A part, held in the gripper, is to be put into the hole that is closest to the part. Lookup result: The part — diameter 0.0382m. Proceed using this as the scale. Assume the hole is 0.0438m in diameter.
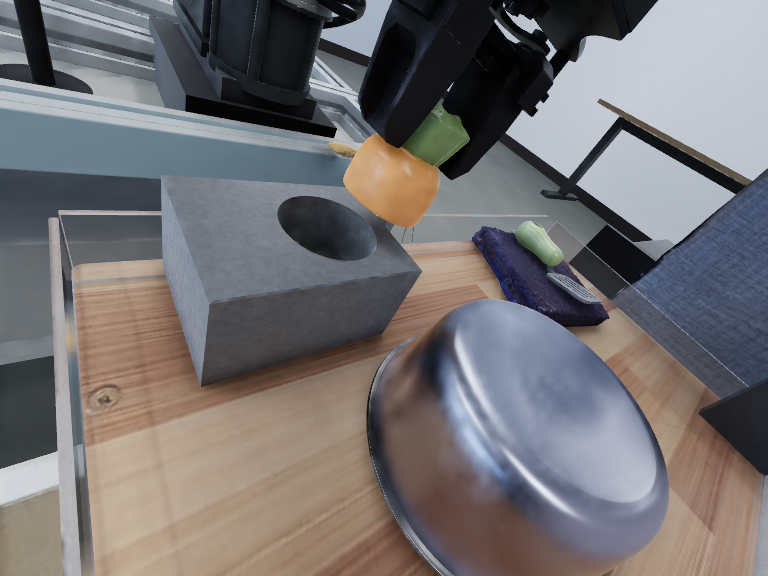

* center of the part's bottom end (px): [380, 201]
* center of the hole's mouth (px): [329, 225]
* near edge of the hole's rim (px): [315, 253]
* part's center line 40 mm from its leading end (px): [434, 115]
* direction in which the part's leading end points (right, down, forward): [-0.53, 0.70, 0.48]
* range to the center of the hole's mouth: 14.7 cm
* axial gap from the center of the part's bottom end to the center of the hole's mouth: 13.5 mm
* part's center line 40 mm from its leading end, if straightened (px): [421, 109]
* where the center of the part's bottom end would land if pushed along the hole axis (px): [368, 226]
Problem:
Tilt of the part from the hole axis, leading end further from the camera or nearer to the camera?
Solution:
nearer
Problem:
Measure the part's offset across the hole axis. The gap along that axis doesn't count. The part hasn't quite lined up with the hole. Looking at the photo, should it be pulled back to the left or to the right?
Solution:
It should be pulled back to the left.
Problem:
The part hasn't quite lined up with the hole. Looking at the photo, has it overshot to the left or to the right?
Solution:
It has overshot to the right.
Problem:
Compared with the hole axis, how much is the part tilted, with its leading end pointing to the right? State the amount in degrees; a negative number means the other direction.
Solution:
-8
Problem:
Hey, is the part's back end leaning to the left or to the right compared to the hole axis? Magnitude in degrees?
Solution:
right, 8°
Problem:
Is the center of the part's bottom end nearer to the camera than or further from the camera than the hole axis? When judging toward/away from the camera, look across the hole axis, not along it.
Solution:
further
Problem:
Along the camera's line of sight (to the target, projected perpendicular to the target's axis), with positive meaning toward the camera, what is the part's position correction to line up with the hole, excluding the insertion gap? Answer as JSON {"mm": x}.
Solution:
{"mm": 13.0}
